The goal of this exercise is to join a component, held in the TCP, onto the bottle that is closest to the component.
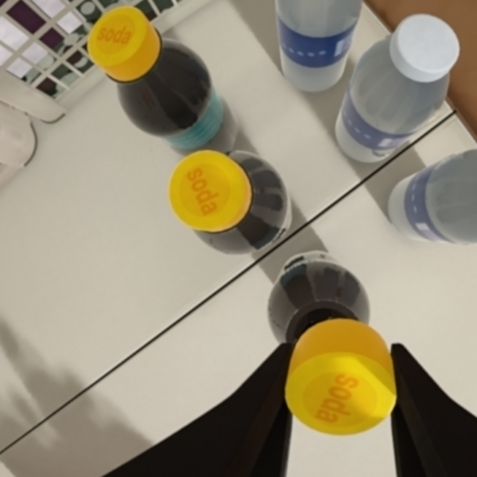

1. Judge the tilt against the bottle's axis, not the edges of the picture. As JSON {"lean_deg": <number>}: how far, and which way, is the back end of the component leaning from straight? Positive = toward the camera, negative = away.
{"lean_deg": -12}
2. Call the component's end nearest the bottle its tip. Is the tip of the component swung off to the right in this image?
Yes.
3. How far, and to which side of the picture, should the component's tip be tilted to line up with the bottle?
9° to the left
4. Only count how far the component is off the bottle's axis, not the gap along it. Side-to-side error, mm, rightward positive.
4 mm
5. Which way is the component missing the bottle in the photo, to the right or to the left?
It's missing it to the right.
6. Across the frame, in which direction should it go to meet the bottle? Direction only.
left
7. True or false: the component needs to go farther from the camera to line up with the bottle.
True
